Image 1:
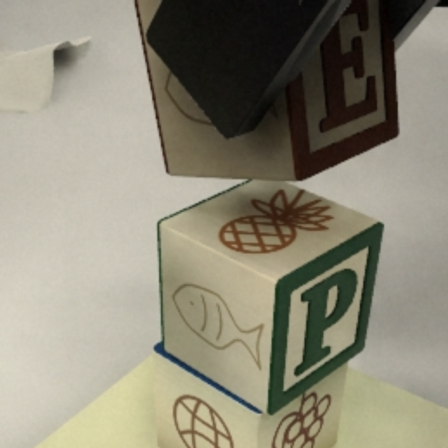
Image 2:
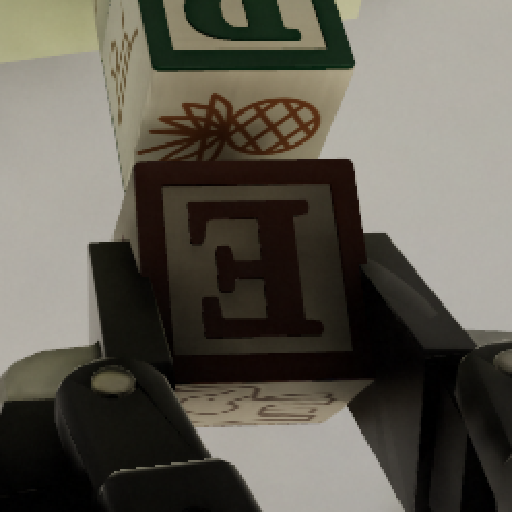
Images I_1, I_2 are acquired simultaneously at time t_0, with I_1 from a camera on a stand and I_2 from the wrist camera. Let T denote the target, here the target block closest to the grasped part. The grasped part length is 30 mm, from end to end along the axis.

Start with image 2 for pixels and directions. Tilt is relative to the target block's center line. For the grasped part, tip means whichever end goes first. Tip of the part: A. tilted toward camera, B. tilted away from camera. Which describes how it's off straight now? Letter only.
A
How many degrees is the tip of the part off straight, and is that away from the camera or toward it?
14.0°, toward the camera
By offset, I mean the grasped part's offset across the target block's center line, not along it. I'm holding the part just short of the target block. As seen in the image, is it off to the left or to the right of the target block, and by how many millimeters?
To the left, 3.7 mm
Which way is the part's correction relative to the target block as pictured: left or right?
Right
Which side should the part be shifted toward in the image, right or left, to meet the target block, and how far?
Right, 3.7 mm
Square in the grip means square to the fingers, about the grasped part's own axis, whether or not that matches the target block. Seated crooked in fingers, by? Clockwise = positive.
+2.3°
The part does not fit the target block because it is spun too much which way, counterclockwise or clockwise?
counterclockwise
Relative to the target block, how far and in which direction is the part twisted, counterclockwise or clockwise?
It's twisted 3.2° counterclockwise.
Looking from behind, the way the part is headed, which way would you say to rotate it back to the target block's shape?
Clockwise.
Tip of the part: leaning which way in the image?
Right
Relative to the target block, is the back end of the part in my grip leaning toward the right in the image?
No
